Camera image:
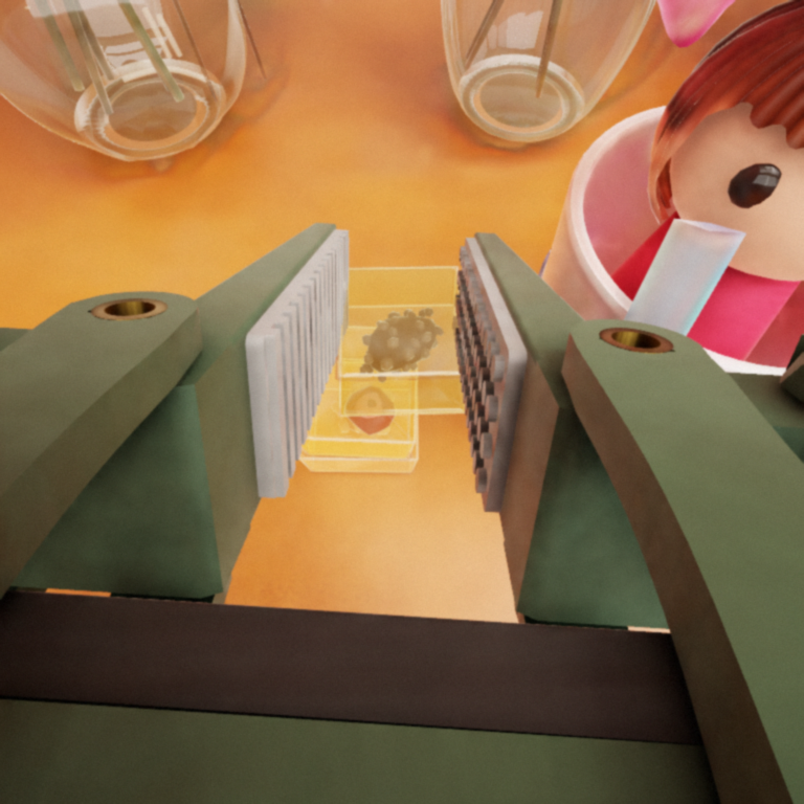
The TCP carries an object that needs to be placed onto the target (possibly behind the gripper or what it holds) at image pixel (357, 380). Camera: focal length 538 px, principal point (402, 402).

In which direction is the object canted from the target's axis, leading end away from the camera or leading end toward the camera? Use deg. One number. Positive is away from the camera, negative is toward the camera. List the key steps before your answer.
If it were straight, the object would be seen about 29° from end-on
It's seen about 33° from end-on
Its top leans 33 - 29 = 4° away from the camera, so its leading end points toward the camera
Answer: -4
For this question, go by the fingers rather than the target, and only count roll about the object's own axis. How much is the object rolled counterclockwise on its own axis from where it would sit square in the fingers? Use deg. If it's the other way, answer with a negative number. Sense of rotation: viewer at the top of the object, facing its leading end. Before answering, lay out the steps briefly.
Across its leading end, its midline runs from (339, 359) to (461, 356)
Square in the fingers, that would run from (339, 353) to (461, 361)
So it's rolled about 6° counterclockwise
Answer: 6
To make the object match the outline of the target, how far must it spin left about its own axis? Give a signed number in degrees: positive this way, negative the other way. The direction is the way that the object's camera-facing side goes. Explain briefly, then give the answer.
Across its leading end, its midline runs from (339, 359) to (461, 356)
Matched to the target, that would run from (339, 355) to (461, 360)
So it's rolled about 4° right
Answer: 4
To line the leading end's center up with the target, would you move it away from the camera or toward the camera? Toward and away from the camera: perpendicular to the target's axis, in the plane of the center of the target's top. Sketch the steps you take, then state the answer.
Leading end at (400, 357), target at (357, 380)
Gap along the axis ≈ 4.6 mm
Pushed straight on, it lands at (400, 366)
Its miss has a component of 12.0 px away from the camera
Scale that way ≈ 3.6 px/mm
Offset = 12.0 / 3.6 = 3.3 mm
Answer: toward
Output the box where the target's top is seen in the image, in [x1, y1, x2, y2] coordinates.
[289, 322, 419, 444]
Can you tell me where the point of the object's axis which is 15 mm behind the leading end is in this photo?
(401, 319)
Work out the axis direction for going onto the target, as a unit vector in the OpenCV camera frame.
[-0.02, 0.41, 0.91]
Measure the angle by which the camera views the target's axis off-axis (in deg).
27°
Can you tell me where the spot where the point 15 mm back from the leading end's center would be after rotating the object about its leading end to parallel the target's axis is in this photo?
(401, 323)
